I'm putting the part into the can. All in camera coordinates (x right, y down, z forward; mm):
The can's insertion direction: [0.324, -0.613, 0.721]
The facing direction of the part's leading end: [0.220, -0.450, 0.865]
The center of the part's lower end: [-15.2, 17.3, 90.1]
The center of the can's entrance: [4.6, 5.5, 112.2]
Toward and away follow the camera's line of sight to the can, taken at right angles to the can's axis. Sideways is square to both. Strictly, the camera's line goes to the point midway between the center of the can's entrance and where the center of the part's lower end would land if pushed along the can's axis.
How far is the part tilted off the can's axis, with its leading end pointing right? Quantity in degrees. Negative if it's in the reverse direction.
-1
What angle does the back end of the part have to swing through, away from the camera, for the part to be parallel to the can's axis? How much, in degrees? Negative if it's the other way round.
14
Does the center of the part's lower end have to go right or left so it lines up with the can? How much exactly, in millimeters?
12 mm right
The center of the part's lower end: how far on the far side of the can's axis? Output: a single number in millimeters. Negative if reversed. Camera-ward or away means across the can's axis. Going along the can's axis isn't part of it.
-1
